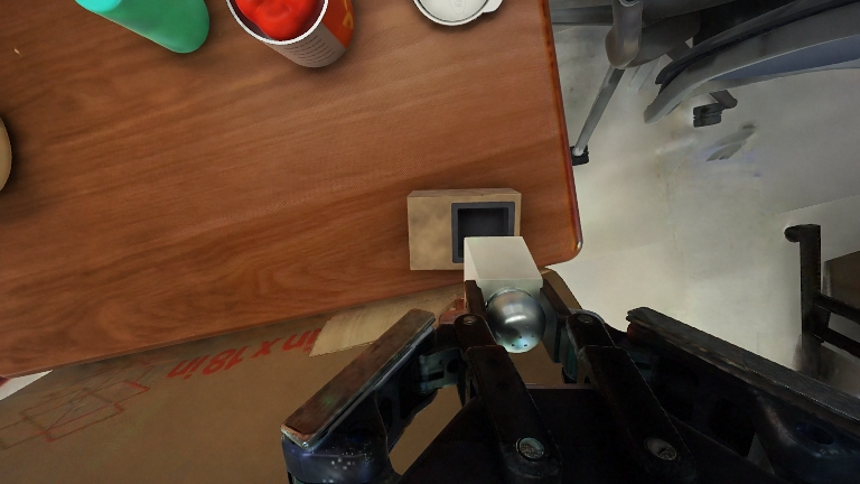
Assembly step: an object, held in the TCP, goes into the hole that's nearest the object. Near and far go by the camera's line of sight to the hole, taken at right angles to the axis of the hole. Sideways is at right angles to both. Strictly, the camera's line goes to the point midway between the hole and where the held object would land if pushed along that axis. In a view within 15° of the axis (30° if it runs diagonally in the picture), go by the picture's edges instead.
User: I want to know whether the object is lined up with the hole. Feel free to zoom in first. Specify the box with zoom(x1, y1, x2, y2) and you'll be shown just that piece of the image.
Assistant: zoom(390, 170, 590, 370)
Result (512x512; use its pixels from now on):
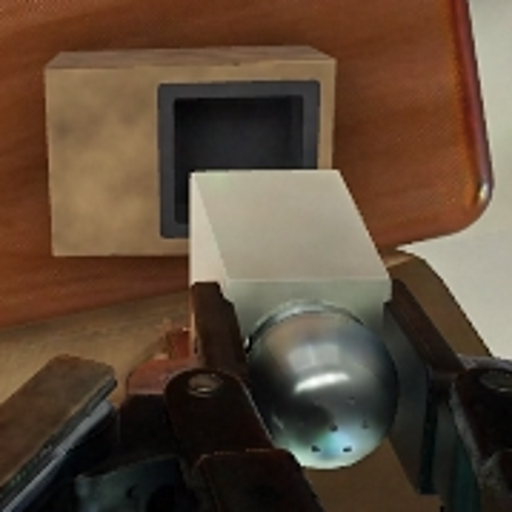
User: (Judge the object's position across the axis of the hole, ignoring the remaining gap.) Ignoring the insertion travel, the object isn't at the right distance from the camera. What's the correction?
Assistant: Bring it closer to the camera.
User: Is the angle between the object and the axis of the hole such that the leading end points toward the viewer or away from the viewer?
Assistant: toward
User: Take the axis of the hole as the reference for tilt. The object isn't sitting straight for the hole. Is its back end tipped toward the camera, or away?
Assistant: Away
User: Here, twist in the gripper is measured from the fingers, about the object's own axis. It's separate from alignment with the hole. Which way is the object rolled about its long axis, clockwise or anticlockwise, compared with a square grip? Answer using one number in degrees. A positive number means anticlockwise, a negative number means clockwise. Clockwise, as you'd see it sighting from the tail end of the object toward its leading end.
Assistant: -0.1
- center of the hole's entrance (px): (238, 161)
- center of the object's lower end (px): (262, 238)
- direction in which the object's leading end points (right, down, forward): [0.04, -0.30, 0.95]
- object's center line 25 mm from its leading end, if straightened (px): (277, 274)
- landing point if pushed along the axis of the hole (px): (246, 201)
